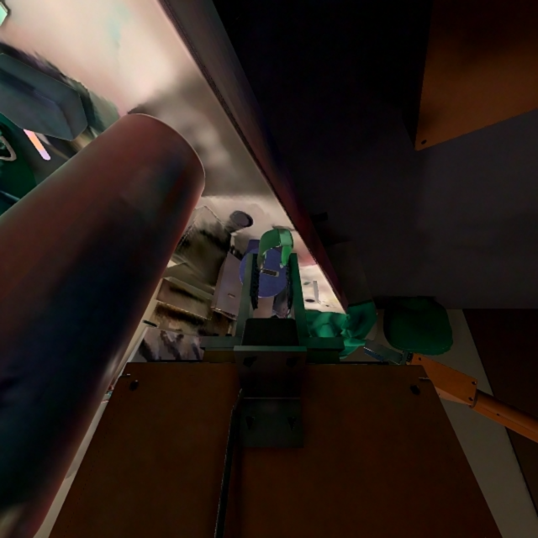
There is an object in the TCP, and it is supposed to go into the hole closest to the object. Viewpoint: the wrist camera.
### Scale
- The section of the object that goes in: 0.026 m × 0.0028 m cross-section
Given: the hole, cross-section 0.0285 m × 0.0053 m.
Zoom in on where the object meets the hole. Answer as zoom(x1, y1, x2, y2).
zoom(230, 200, 330, 300)
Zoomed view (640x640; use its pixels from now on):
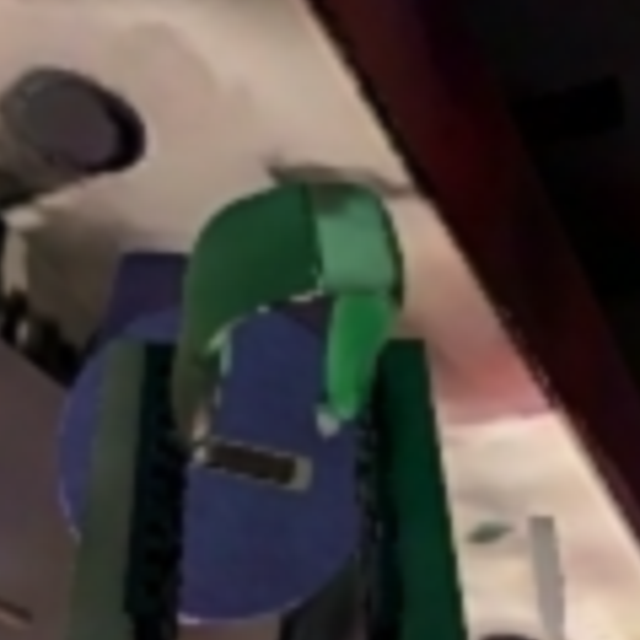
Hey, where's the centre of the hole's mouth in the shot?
(223, 456)
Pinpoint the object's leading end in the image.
(257, 447)
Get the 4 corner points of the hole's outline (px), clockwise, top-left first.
(154, 426), (296, 459), (291, 485), (148, 453)
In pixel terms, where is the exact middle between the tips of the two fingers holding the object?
(266, 397)
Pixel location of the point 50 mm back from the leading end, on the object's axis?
(269, 396)
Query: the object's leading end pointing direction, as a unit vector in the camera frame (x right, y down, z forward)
[-0.02, 0.14, 0.99]
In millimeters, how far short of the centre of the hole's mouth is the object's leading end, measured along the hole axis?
Unclear when looking along the axis: about 0 to 23 mm. A side view would help.
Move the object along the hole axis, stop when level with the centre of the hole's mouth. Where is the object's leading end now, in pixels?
(245, 461)
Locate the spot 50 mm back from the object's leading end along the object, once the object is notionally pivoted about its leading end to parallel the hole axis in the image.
(307, 391)
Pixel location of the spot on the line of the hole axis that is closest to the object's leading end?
(233, 442)
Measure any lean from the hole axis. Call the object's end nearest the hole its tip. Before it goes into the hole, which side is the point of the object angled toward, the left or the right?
It's angled toward the right.
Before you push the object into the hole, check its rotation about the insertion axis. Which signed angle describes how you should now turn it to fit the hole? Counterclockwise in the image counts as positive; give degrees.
-21.0°
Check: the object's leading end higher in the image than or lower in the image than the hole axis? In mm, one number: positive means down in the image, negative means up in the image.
0.9
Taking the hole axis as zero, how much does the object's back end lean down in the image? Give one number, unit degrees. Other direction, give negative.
0.9
